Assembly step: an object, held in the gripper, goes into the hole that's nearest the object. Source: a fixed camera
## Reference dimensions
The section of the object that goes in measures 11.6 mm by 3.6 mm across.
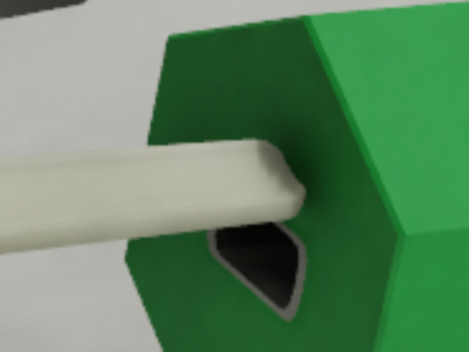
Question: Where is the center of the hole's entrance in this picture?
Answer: [256, 248]
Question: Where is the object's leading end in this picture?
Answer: [289, 177]
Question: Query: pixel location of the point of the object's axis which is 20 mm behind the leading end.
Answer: [129, 193]
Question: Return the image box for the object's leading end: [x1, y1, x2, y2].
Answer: [267, 140, 311, 215]
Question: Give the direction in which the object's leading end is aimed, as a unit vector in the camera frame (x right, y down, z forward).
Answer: [0.83, -0.08, 0.55]
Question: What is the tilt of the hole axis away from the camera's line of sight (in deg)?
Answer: 57
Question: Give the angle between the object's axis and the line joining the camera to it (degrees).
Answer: 58
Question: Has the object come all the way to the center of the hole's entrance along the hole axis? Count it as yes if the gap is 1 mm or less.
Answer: Yes
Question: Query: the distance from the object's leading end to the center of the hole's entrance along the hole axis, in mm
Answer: 0.6
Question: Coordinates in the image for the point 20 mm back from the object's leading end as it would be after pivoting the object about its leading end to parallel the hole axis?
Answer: [132, 194]
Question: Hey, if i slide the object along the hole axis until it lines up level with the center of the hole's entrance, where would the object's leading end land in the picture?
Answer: [294, 177]
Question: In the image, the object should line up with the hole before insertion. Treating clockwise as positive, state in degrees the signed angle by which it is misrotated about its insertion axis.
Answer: +16°
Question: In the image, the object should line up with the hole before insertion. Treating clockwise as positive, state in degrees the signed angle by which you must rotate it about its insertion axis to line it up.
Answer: -16°
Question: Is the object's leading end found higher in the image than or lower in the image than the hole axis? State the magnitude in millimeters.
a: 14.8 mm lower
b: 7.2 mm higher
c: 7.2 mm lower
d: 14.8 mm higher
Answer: b
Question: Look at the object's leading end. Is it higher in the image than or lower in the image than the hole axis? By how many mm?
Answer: 7.2 mm higher
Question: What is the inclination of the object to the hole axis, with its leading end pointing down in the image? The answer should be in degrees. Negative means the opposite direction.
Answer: 0
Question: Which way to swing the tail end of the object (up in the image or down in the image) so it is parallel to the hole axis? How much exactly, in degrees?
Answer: 0 degrees
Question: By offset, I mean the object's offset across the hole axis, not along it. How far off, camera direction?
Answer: 9.0 mm too close to the camera.
